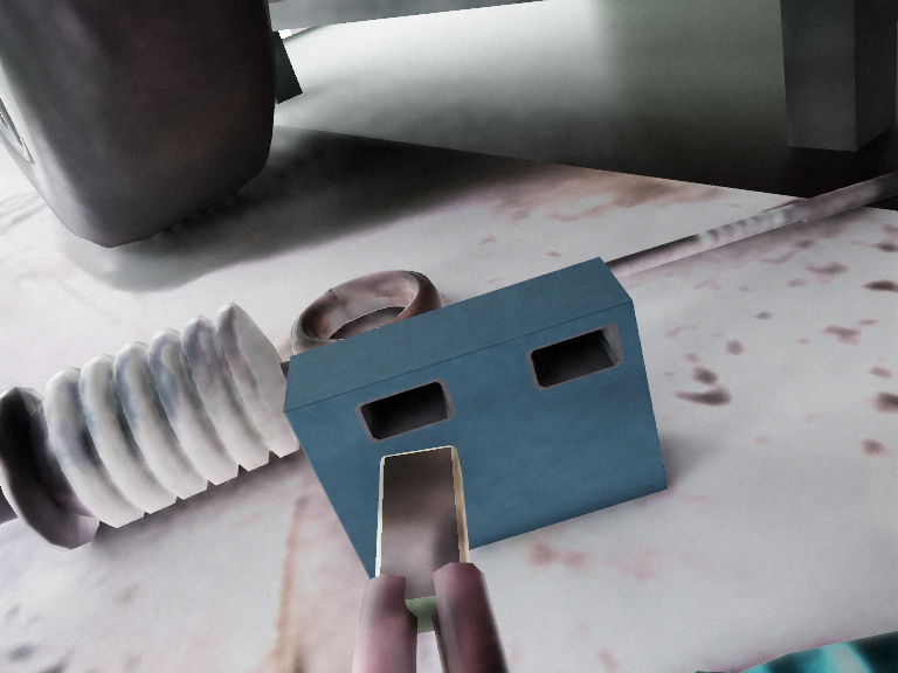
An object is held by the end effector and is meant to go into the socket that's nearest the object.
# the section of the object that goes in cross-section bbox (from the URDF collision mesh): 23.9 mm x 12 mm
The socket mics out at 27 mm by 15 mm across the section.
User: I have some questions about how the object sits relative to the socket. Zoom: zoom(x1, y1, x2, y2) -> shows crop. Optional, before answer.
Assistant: zoom(220, 263, 630, 673)
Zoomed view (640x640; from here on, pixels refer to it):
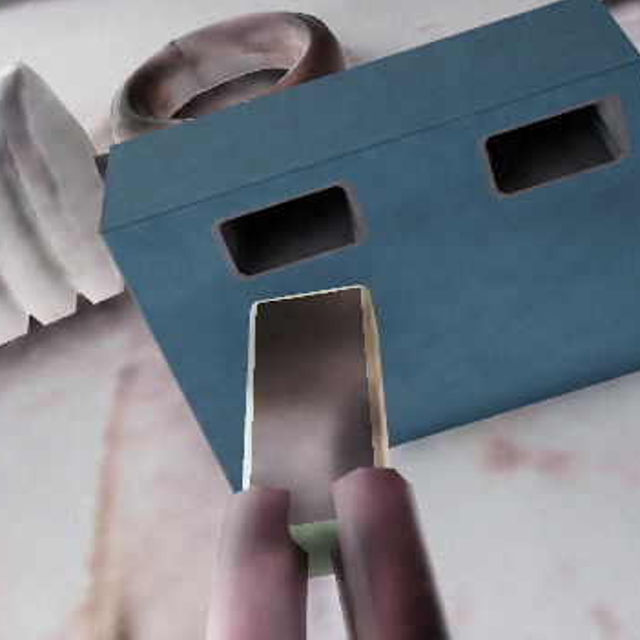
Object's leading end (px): [309, 312]
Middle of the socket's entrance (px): [290, 232]
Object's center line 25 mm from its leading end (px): [323, 412]
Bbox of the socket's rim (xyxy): [216, 183, 363, 278]
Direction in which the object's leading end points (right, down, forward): [-0.13, -0.52, 0.84]
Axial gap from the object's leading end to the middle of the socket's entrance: 27.8 mm
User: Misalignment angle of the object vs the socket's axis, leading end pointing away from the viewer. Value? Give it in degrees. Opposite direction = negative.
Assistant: -2
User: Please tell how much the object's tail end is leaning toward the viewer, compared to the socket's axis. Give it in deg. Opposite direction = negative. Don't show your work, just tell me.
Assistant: -2
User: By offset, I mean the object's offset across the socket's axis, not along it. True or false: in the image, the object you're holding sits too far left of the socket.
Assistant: False
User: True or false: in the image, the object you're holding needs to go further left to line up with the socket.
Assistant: True
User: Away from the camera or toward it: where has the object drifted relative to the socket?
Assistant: Toward it
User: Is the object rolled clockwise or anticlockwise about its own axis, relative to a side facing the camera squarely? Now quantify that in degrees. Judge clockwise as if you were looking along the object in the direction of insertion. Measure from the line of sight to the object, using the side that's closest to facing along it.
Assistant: 5° anticlockwise
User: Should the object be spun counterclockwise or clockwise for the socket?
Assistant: Counterclockwise
